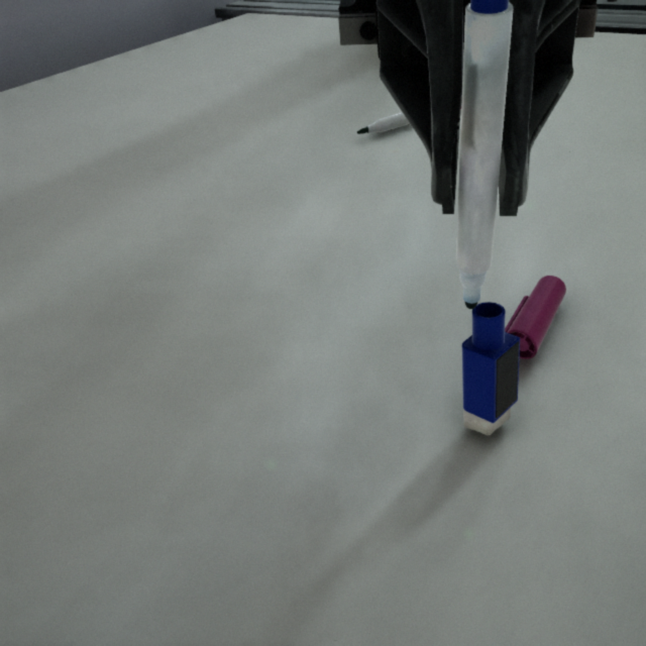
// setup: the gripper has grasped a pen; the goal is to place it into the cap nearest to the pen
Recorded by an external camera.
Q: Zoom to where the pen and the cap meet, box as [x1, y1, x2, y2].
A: [400, 190, 540, 330]
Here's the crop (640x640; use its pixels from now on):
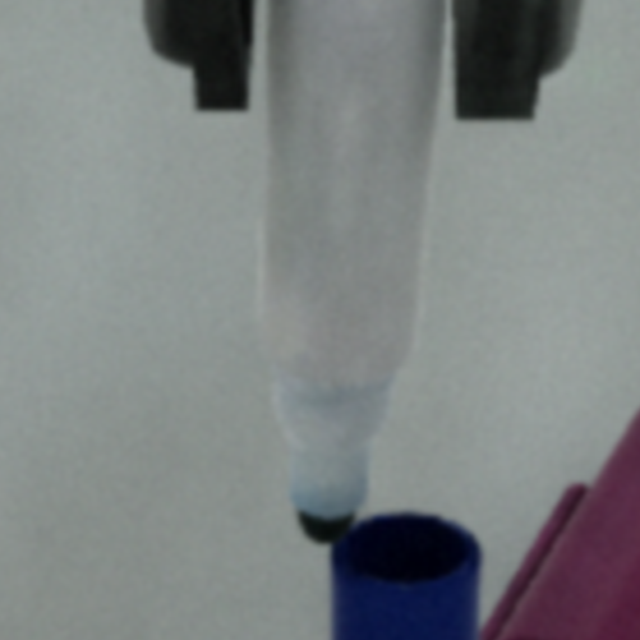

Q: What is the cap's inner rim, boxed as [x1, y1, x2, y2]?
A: [342, 517, 467, 582]

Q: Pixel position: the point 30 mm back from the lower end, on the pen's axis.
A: (350, 131)

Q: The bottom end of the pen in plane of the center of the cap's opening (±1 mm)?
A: yes

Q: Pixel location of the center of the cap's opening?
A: (405, 549)

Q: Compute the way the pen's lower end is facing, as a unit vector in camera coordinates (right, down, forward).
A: [0.09, 0.73, 0.68]

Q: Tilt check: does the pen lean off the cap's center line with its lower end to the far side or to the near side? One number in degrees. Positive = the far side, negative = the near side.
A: 10

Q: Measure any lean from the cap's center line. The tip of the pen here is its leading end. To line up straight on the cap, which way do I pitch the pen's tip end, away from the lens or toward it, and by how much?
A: Toward the lens, 10°

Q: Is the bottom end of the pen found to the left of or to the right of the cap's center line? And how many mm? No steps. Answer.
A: left, 5 mm

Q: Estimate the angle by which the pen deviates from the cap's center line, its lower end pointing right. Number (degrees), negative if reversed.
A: -3

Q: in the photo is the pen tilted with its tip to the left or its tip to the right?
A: left

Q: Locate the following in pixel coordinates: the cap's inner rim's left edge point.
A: (342, 549)

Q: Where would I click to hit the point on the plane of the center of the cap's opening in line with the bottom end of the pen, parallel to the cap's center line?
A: (325, 547)

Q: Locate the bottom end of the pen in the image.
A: (325, 538)

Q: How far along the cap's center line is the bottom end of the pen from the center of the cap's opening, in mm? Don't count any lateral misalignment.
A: 1 mm
